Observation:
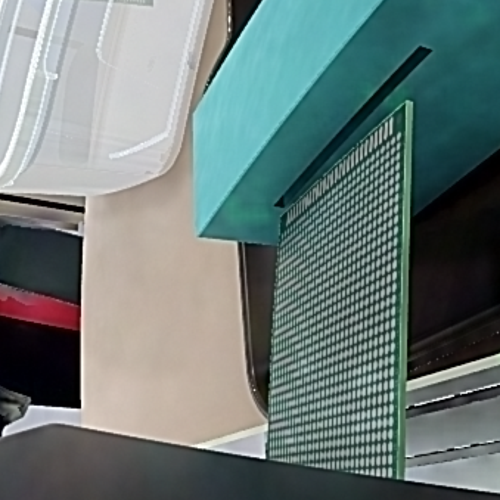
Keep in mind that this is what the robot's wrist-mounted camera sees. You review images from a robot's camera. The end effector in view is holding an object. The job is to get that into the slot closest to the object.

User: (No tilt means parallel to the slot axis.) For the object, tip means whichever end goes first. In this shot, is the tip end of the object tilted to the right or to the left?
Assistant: It's tilted to the right.

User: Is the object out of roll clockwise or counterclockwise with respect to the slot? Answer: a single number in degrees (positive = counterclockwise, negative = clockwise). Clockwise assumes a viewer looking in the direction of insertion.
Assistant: +4

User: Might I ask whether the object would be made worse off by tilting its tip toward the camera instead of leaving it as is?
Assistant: Yes

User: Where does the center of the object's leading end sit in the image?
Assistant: (335, 167)

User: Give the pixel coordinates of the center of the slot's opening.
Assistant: (341, 137)

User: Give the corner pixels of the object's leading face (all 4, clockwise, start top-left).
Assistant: (280, 215), (406, 99), (412, 101), (285, 216)

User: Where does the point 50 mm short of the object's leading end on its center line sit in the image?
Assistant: (325, 349)

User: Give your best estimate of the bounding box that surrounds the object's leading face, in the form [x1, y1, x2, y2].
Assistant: [280, 99, 412, 216]

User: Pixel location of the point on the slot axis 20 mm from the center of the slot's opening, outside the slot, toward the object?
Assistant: (349, 200)

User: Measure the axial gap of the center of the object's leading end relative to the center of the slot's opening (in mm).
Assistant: 9.0 mm

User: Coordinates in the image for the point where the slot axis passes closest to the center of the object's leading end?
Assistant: (344, 165)

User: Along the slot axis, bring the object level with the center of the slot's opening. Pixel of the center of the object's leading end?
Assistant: (332, 139)

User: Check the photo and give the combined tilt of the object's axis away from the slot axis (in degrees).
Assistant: 10°
